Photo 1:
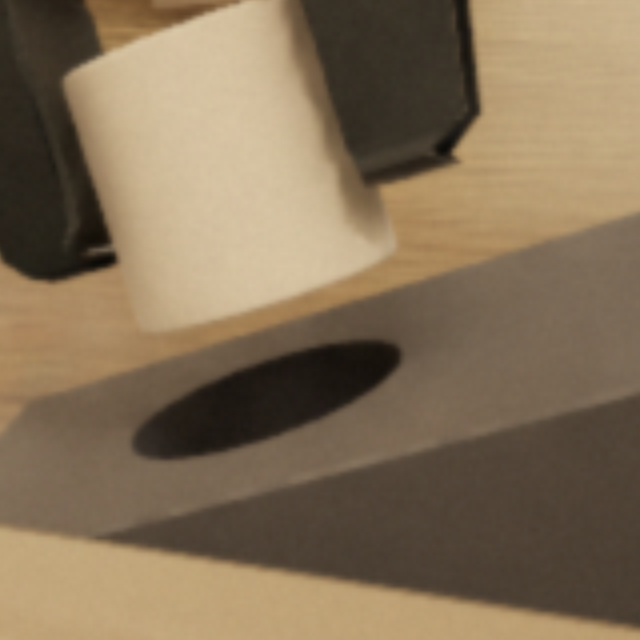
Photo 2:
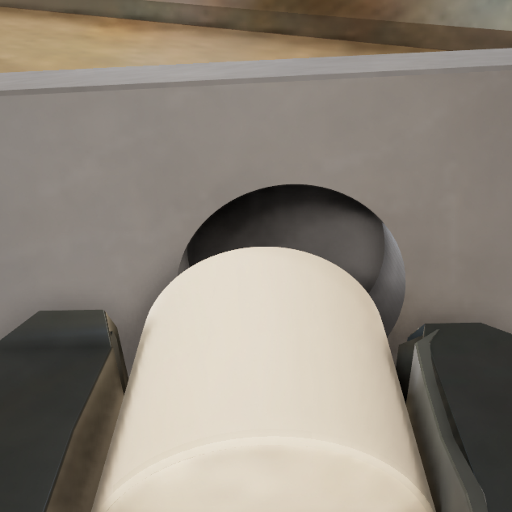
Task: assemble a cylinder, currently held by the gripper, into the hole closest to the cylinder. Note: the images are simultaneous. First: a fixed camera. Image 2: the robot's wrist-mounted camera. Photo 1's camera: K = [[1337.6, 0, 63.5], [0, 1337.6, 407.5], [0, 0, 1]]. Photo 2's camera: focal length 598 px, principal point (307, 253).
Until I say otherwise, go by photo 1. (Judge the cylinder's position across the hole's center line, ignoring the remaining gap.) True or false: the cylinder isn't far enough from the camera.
False

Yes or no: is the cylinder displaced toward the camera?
No

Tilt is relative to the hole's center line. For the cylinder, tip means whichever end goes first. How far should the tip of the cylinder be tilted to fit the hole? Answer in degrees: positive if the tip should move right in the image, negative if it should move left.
+2°

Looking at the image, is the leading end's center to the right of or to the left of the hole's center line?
Right

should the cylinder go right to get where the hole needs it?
no

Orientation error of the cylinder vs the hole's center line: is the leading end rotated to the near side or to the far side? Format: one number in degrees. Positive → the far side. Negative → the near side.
-4

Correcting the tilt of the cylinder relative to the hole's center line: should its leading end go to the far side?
Yes

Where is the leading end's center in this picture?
(267, 290)

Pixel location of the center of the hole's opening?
(262, 397)

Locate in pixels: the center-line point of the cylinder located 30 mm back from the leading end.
(186, 35)

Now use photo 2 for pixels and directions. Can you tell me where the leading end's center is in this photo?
(265, 349)

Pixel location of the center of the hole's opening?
(292, 292)

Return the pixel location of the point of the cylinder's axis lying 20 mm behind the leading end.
(265, 473)

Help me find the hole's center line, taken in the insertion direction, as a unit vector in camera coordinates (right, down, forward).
[-0.08, -0.39, 0.92]

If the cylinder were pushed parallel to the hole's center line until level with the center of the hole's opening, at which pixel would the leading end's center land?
(263, 306)

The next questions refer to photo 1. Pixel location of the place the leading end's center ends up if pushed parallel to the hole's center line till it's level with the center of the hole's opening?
(300, 381)

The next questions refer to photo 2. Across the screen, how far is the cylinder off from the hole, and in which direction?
4.4 mm to the left

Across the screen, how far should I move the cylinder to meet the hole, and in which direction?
4.4 mm to the right
